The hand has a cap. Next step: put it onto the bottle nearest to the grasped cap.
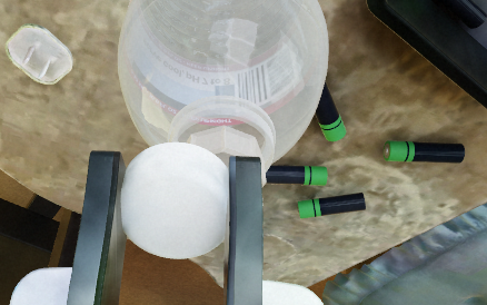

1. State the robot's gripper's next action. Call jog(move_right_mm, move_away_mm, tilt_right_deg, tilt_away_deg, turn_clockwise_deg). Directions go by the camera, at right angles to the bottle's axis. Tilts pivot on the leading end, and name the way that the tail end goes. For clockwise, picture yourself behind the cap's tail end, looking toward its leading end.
jog(10.2, -0.8, 1, 11, 0)
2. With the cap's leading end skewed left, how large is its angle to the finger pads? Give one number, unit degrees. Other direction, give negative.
0
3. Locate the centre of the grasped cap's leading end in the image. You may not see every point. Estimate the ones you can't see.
x=177, y=190
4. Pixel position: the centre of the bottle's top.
x=220, y=180
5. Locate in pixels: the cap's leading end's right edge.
x=234, y=193
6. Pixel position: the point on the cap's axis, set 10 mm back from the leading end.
x=174, y=216
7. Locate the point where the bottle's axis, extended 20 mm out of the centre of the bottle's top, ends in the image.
x=220, y=247
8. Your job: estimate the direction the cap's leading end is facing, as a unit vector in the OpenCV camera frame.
[0.09, -0.56, 0.82]
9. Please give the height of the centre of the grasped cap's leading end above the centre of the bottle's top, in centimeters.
0.31
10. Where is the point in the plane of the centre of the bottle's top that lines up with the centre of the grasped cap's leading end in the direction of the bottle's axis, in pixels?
x=178, y=181
